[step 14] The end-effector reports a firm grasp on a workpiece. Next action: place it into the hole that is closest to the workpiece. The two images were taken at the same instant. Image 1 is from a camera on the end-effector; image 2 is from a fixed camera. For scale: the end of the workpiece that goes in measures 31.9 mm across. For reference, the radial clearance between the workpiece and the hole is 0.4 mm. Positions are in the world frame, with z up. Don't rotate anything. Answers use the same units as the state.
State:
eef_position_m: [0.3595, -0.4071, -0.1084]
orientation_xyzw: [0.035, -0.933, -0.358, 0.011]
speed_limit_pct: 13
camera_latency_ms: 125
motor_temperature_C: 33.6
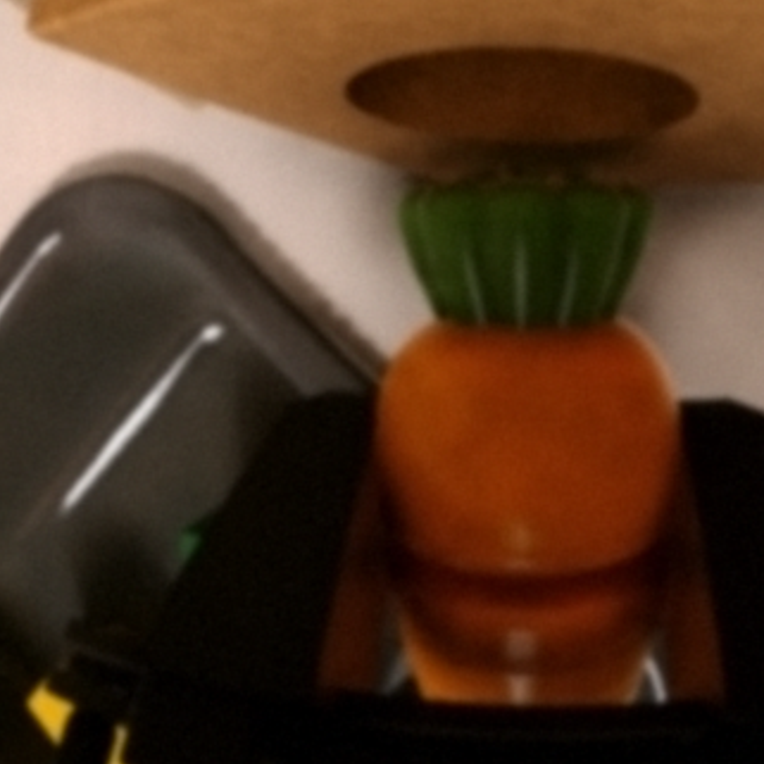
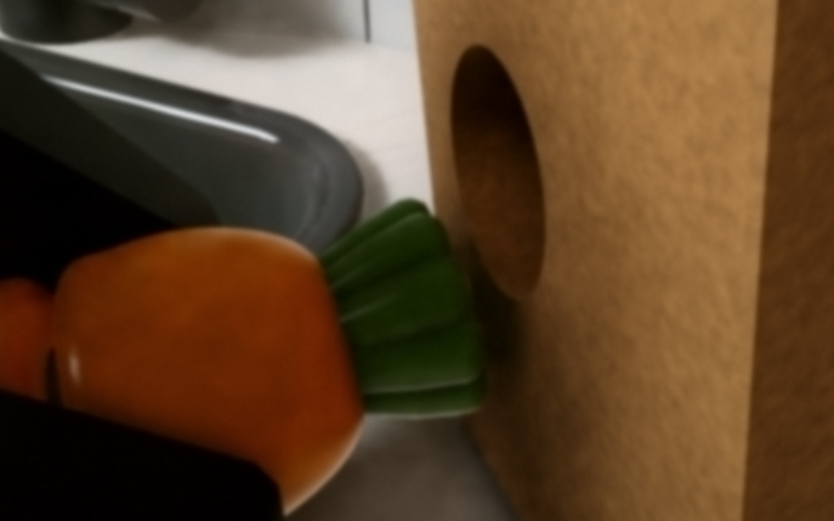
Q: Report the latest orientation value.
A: [0.035, -0.933, -0.358, 0.011]

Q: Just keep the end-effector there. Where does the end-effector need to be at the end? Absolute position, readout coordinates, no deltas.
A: [0.3595, -0.4071, -0.1084]
